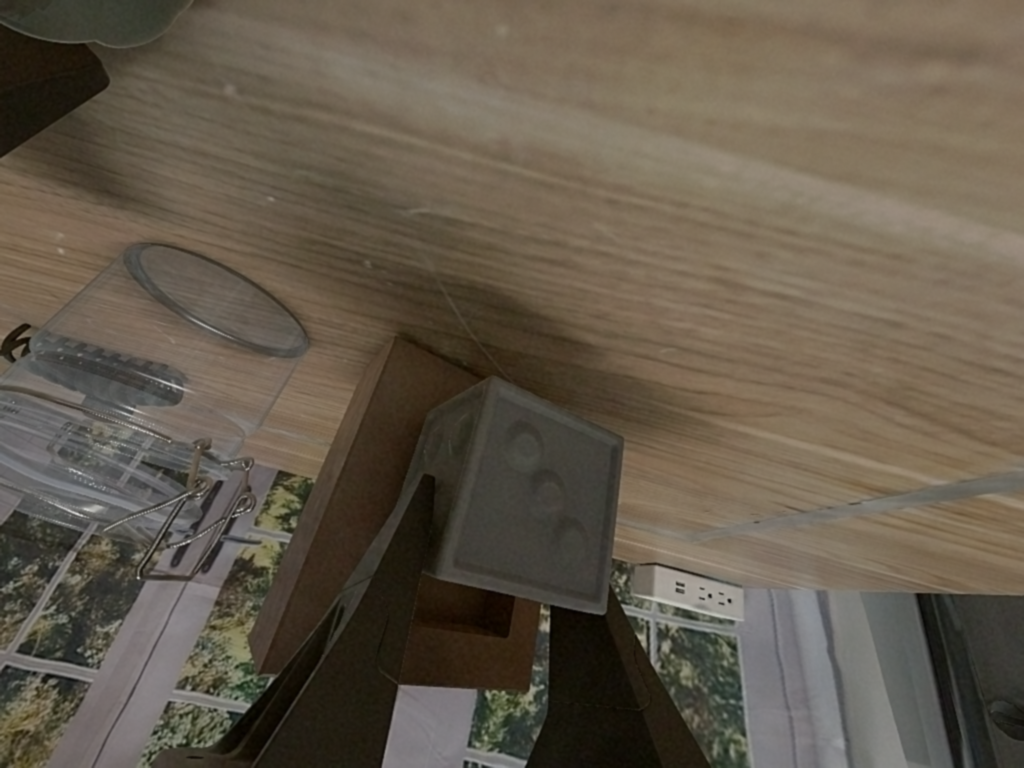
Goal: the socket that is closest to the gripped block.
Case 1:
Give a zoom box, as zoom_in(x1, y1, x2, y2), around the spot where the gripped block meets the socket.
zoom_in(180, 228, 720, 768)
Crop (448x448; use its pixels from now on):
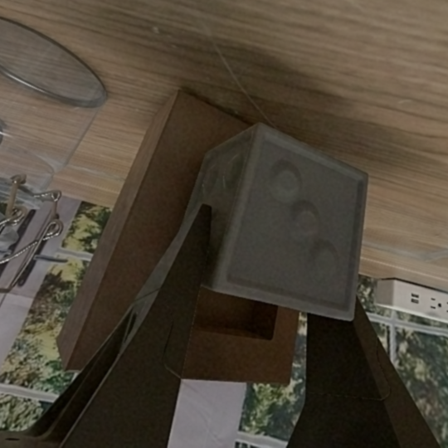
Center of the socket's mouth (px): (240, 271)
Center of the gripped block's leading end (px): (239, 222)
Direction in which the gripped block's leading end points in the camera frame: [-0.52, 0.25, 0.82]
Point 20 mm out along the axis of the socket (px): (261, 274)
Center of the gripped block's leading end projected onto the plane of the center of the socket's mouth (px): (226, 224)
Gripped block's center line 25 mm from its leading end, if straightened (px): (268, 220)
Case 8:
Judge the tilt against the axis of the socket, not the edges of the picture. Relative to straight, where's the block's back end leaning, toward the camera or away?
It's leaning toward the camera.
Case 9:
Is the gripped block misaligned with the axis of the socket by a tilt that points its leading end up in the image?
Yes
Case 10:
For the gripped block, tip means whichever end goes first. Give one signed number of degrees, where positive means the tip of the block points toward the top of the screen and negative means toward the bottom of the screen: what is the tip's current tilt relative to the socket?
2.0
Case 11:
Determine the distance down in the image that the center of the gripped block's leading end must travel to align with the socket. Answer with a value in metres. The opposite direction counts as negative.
0.0225
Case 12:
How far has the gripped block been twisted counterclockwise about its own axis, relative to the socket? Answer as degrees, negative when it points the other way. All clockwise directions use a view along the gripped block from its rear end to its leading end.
0.1
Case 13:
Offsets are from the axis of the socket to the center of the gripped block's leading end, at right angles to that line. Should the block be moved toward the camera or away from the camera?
away from the camera
